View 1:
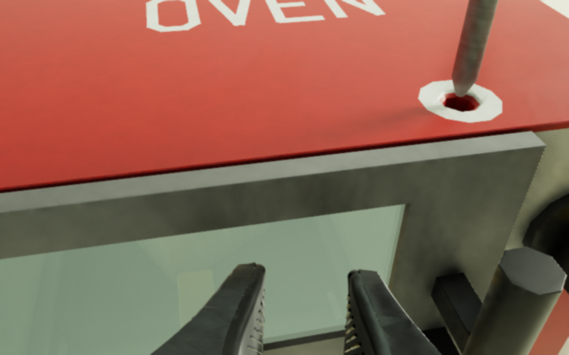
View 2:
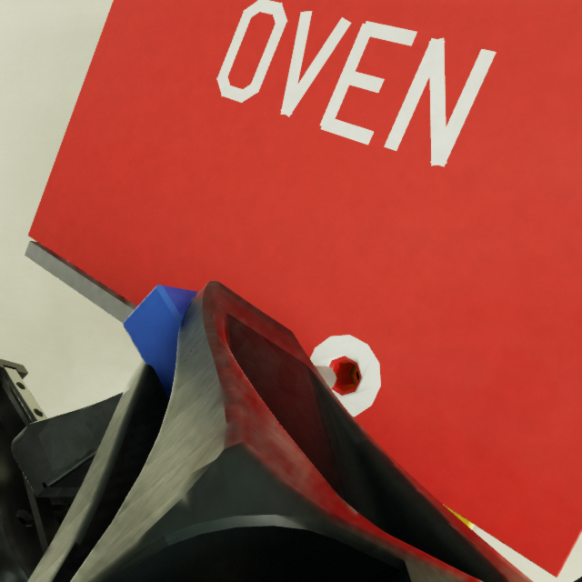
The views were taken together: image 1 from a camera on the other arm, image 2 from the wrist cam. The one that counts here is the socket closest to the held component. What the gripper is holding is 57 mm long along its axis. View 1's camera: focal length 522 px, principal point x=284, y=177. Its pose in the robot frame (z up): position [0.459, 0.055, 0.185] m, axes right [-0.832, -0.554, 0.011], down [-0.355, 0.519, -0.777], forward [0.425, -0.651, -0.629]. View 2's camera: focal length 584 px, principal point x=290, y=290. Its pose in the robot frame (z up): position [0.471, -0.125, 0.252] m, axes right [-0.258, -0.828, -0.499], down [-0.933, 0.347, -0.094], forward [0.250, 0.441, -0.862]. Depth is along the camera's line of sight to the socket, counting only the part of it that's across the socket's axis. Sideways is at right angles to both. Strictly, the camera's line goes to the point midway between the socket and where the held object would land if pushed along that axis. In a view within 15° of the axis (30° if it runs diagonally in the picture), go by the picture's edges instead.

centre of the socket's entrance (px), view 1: x=460, y=100
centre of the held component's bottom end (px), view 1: x=459, y=95
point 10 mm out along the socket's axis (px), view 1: x=469, y=63
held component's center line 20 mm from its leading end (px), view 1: x=479, y=14
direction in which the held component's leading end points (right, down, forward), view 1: [-0.02, 0.79, 0.61]
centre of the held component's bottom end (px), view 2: x=333, y=377
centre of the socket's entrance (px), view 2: x=342, y=375
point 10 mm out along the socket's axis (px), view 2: x=324, y=377
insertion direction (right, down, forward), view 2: [0.50, 0.09, 0.86]
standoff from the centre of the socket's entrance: 2.1 mm
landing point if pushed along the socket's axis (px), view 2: x=336, y=377
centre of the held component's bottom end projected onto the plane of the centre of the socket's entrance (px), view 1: x=457, y=102
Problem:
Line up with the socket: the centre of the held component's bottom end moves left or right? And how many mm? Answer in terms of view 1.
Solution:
right, 0.3 mm
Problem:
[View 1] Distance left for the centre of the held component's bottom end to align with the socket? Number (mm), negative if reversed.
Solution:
-0.3
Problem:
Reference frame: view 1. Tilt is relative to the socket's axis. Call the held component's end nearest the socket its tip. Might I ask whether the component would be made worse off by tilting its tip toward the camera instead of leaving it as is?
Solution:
Yes
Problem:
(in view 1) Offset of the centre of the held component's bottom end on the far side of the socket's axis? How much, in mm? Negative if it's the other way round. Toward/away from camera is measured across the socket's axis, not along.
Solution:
-1.6
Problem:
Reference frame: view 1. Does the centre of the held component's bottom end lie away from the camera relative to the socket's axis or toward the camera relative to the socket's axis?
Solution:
toward
